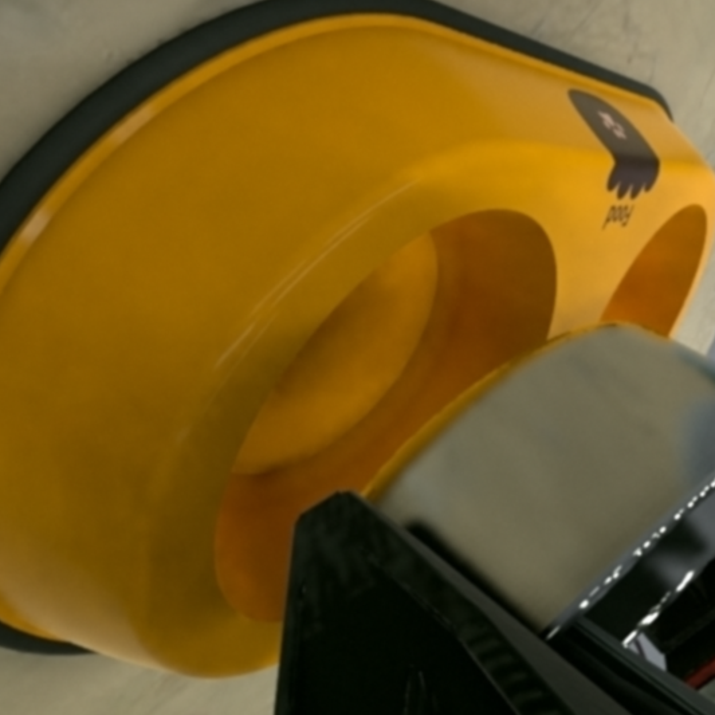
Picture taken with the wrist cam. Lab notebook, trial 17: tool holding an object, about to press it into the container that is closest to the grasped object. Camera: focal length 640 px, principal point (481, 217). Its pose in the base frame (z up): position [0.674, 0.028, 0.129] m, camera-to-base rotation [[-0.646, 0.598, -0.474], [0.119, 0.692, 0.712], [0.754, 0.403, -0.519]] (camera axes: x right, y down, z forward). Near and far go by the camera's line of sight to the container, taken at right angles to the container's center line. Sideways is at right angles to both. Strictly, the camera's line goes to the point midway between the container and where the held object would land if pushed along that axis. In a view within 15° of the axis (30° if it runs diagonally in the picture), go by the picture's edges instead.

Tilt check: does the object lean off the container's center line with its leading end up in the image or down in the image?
Up

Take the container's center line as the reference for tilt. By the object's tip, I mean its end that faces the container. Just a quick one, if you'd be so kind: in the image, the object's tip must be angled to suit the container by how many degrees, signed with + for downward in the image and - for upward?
+14°

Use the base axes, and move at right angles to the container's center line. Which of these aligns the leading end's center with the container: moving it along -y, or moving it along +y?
+y

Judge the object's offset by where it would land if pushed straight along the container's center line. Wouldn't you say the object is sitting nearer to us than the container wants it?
Yes

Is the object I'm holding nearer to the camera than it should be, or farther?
It's nearer than it should be.

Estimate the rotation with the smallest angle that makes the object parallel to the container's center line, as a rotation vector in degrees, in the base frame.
[3, -13, 0]

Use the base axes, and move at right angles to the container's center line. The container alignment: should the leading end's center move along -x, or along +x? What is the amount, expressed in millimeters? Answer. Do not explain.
-x, 2.7 mm

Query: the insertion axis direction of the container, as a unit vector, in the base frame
[0.00, 0.00, -1.00]

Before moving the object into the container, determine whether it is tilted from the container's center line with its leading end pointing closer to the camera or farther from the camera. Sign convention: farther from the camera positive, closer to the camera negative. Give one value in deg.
0

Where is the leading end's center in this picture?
(493, 468)

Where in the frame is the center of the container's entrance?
(424, 414)

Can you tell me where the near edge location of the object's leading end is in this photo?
(425, 414)

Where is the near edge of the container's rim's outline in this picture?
(316, 327)

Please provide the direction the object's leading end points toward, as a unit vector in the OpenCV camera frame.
[-0.59, -0.57, 0.57]

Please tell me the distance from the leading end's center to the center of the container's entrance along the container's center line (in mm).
29.3 mm

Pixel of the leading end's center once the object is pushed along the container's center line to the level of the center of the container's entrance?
(410, 403)

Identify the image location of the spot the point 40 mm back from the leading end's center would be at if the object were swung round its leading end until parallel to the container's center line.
(636, 582)

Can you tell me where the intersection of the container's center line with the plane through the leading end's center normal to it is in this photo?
(504, 477)
